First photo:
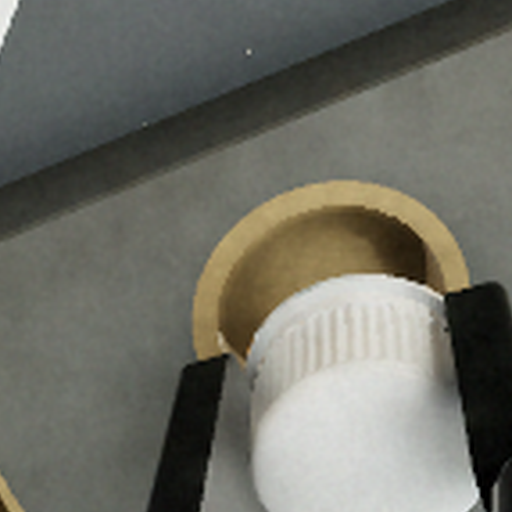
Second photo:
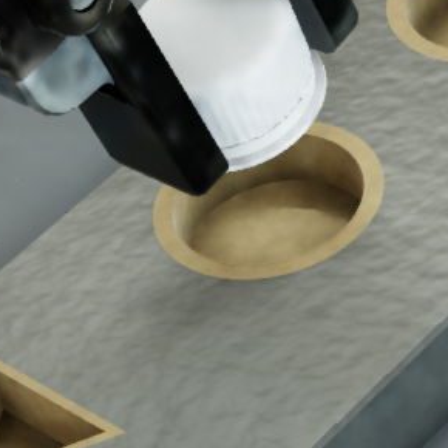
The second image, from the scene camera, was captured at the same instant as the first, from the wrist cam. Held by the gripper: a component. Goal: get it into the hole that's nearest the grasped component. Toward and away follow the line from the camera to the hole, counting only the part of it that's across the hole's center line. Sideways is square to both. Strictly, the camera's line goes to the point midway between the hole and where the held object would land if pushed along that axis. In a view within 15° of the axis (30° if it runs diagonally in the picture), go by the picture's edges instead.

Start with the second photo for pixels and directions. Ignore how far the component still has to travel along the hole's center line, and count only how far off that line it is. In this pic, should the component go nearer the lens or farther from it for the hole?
Nearer
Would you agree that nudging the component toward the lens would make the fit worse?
No
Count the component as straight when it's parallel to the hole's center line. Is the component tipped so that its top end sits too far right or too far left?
left
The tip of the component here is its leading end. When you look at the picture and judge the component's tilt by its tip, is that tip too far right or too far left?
The tip is too far right.
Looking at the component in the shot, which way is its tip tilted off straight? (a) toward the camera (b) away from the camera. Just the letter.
b
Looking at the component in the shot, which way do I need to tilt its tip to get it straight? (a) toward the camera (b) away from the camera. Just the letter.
a
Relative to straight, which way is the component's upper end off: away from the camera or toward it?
Its upper end is off toward the camera.
